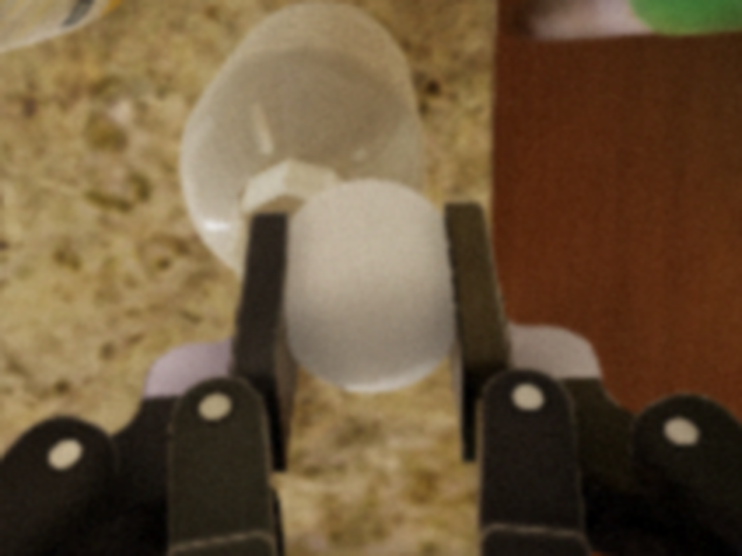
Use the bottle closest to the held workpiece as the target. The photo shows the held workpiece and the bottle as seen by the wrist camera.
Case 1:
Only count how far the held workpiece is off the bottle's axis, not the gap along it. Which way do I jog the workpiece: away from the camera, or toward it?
away
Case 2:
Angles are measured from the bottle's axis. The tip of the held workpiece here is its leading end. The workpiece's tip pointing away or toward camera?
toward
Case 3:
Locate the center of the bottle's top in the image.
[289, 247]
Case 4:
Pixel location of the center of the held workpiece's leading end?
[368, 247]
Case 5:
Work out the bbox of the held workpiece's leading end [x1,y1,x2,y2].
[286, 178, 450, 310]
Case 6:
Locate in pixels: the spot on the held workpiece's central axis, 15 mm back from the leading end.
[369, 305]
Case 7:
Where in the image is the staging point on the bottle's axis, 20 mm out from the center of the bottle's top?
[281, 292]
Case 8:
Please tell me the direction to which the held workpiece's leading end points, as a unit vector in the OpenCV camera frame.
[-0.01, -0.45, 0.89]
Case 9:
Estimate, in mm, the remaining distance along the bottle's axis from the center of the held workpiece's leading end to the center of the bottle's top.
6.4 mm
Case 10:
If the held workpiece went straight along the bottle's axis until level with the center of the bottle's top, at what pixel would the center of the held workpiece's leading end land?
[367, 234]
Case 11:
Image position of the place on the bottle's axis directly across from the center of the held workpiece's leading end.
[287, 261]
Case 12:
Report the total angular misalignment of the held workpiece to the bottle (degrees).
17
